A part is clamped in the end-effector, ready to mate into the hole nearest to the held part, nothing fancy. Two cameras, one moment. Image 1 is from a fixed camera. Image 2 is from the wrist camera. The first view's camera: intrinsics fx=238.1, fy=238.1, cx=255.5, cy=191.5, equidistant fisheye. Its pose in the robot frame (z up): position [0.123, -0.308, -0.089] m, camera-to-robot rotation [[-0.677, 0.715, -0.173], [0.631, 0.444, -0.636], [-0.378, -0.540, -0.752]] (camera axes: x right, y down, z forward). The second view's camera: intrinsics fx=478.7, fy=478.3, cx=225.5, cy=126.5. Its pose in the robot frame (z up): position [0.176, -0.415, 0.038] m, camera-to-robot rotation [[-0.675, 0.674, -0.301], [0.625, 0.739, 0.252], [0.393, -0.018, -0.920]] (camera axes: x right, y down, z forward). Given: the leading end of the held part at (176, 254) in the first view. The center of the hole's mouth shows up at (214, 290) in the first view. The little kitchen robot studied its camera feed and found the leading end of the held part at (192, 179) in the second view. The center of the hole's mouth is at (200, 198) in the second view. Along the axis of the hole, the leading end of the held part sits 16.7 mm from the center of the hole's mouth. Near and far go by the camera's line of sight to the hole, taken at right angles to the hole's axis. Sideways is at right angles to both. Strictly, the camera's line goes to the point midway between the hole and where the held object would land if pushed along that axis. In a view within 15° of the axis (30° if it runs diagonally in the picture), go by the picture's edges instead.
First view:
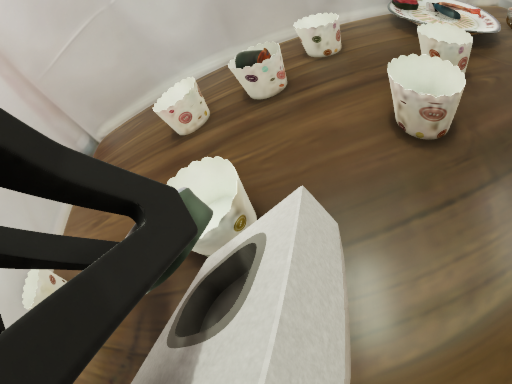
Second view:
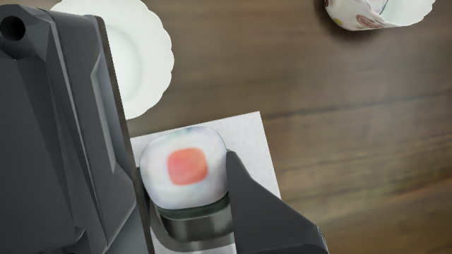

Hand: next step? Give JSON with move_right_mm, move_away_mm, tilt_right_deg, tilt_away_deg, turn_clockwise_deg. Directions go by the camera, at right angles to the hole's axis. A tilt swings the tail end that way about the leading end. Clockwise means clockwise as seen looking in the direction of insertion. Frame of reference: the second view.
{"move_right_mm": 0.2, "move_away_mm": -1.5, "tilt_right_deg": -1, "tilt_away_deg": 3, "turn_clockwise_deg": 0}
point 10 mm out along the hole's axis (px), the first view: (191, 270)
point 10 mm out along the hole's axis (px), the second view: (196, 188)
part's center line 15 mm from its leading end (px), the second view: (186, 164)
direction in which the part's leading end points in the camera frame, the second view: [0.08, 0.47, 0.88]
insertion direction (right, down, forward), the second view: [0.12, 0.50, 0.86]
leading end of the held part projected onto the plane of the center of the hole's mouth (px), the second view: (198, 195)
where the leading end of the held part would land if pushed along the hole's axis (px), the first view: (214, 287)
